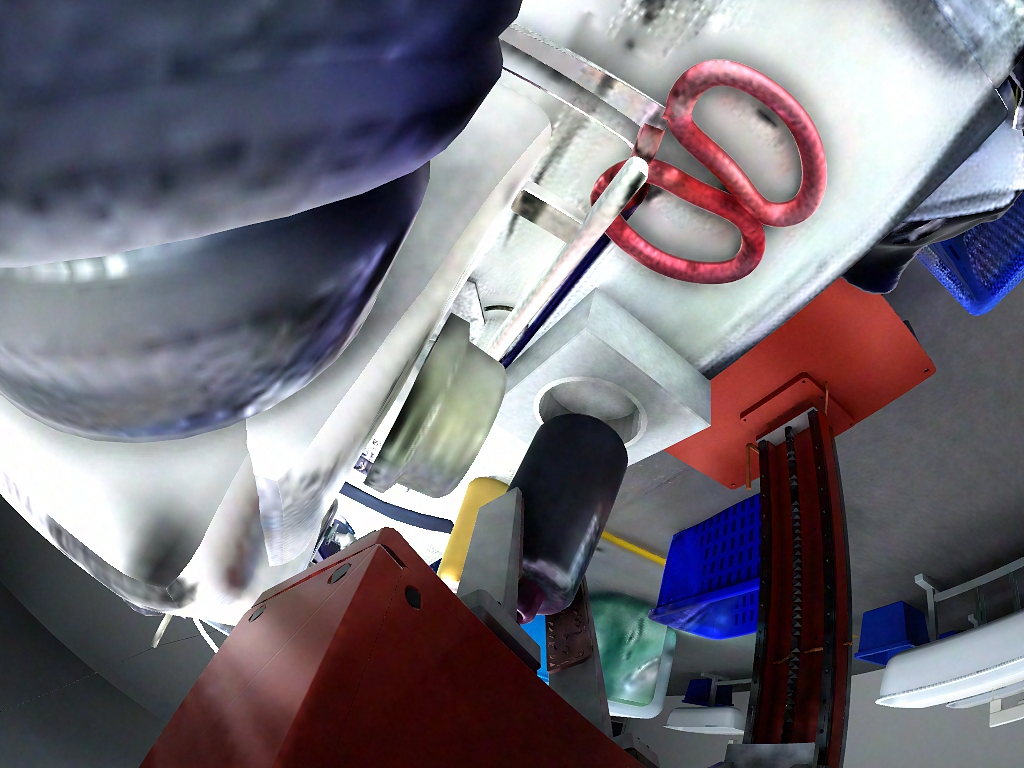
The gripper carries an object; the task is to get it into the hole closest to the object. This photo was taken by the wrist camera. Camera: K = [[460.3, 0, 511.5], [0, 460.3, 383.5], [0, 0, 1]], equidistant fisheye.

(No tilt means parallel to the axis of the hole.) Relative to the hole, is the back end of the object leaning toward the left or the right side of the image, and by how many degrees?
Toward the left side, 7 degrees
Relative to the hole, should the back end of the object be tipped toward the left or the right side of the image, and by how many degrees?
Toward the right side, 7 degrees
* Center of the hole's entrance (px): (589, 417)
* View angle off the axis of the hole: 52°
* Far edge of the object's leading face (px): (573, 480)
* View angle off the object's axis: 43°
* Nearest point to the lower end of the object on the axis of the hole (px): (583, 443)
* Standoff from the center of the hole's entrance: 18 mm
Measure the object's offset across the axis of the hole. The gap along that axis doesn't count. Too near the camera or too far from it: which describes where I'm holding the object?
Too far from it.
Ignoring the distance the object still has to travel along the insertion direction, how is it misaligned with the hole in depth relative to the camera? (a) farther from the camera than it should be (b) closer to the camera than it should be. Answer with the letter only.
a
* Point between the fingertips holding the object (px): (534, 545)
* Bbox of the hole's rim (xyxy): [538, 381, 641, 448]
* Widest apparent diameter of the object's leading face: 92 px
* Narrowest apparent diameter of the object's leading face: 68 px
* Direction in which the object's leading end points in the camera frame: [0.38, -0.52, 0.77]
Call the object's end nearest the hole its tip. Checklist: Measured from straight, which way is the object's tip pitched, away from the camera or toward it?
The tip is pitched 14° away from the camera.
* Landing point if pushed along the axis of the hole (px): (587, 424)
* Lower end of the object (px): (581, 449)
